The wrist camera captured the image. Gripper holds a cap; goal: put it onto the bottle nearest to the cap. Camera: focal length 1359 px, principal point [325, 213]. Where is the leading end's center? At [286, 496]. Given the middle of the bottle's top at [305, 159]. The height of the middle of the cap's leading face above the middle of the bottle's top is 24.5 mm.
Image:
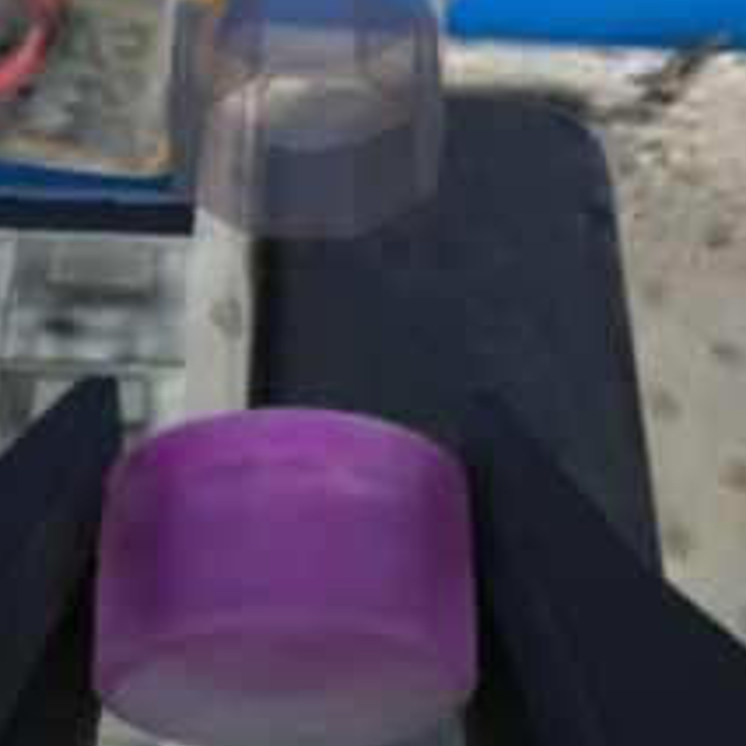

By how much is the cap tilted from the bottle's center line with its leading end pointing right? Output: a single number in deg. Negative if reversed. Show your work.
Leading end at [286, 496]
10 mm back along its center line: [285, 613]
If it were straight, that would be at [286, 613]
The difference has a component of 0.7 px left
At about 12.72 px/mm, that's 0.7 / 12.72 = 0.1 mm
Its back end leans asin(0.1 / 10) = 1° that way, so its leading end points right
=> 1
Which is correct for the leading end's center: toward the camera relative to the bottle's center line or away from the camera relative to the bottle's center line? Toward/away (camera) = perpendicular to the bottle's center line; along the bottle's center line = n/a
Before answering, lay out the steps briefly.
Leading end at [286, 496], bottle at [305, 159]
Gap along the axis ≈ 24.5 mm
Pushed straight on, it lands at [286, 255]
Its miss has a component of 96.5 px away from the camera
Scale that way ≈ 6.72 px/mm
Offset = 96.5 / 6.72 = 14.4 mm
=> Away
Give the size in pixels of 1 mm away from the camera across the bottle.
7.4
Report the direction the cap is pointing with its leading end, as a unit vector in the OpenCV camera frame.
[-0.01, -0.79, 0.61]
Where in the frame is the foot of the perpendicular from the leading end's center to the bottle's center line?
[308, 412]
